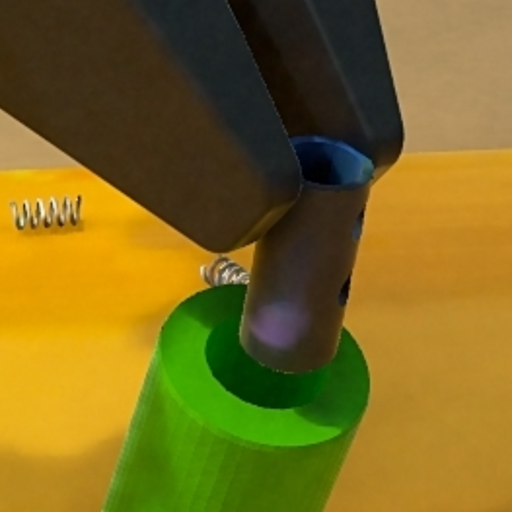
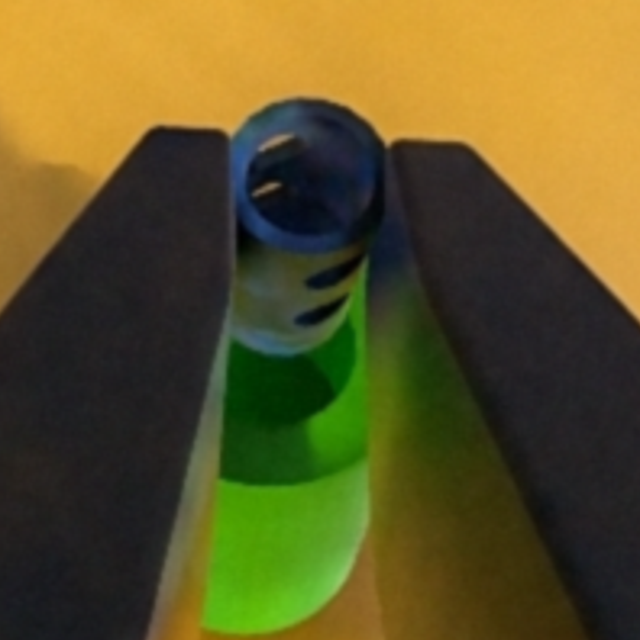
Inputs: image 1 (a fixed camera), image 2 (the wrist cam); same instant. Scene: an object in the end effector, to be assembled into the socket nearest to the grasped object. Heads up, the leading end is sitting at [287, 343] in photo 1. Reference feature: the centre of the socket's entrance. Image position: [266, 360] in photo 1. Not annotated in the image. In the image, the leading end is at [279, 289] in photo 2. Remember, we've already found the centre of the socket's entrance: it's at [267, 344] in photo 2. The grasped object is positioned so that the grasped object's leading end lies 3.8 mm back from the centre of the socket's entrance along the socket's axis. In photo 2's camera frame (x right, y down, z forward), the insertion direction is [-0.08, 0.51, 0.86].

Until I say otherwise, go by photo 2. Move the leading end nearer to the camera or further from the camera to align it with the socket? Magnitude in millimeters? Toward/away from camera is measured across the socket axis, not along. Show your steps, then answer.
Photo 2: leading end at [279, 289], socket at [267, 344]
Photo 1: leading end at [287, 343], socket at [266, 360]
Let g be the gap along the axis, d the offset away from photo 2's camera, and s the offset to the right in photo 2
s ≈ 0.3 mm
In photo 2 it looks 3.3 mm out along the axis: 0.44 g + 0.9 d = 3.3
In photo 1 it looks 1.9 mm out along the axis: 0.73 g - 0.45 d - 0.51 s = 1.9
Solving: g = 3.9 mm, d = 1.8 mm
Answer: Nearer, 1.8 mm
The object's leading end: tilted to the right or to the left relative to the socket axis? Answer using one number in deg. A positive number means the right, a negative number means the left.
-2
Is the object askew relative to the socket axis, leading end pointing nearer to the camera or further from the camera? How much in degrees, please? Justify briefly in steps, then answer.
If it were straight, the object would be seen about 28° from end-on
It's seen about 19° from end-on
Its back end leans 28 - 19 = 9° nearer to the camera, so its leading end points further from the camera
Answer: Further, 9°
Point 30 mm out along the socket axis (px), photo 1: [368, 85]
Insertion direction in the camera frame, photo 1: [-0.31, 0.85, 0.44]
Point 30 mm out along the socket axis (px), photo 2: [308, 55]
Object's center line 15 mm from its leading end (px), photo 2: [303, 197]
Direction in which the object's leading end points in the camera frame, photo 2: [-0.09, 0.36, 0.93]
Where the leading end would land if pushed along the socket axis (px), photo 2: [275, 318]
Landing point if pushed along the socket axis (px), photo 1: [275, 376]
